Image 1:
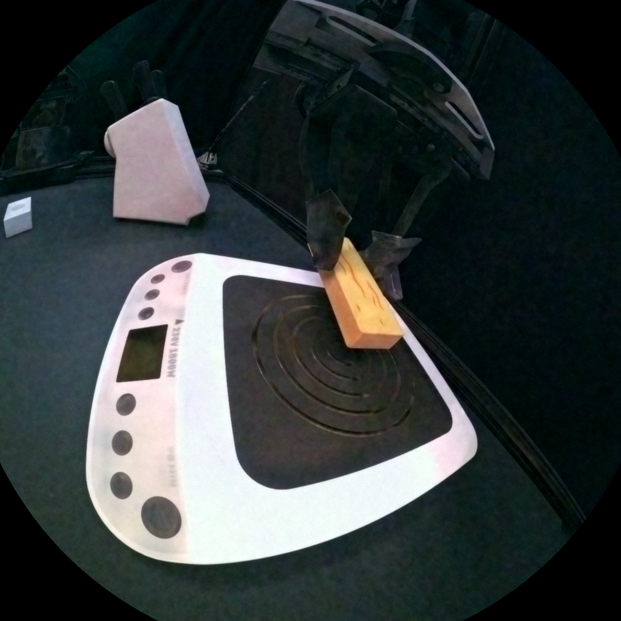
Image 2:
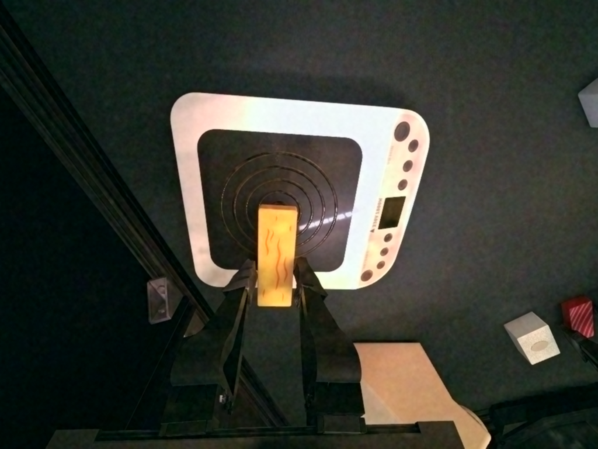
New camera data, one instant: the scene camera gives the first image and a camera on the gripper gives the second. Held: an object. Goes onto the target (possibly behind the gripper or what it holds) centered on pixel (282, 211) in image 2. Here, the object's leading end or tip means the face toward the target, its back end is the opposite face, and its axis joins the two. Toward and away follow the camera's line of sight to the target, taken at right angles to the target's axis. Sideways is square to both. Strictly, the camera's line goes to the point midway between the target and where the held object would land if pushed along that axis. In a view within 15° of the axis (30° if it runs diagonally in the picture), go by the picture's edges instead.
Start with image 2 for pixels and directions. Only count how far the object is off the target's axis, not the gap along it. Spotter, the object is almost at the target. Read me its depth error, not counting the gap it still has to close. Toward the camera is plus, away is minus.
-25.1 mm
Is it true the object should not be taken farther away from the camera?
Yes
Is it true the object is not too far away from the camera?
No
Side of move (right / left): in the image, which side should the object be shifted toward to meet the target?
Right
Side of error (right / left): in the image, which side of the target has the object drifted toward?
Left
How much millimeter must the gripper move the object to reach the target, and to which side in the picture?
2.3 mm to the right
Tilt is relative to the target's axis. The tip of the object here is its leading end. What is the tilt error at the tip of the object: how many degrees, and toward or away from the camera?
7.7° away from the camera
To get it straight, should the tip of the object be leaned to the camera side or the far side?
Lean it 7.7° to the camera side.
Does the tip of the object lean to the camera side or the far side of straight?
It leans to the far side, by 7.7°.
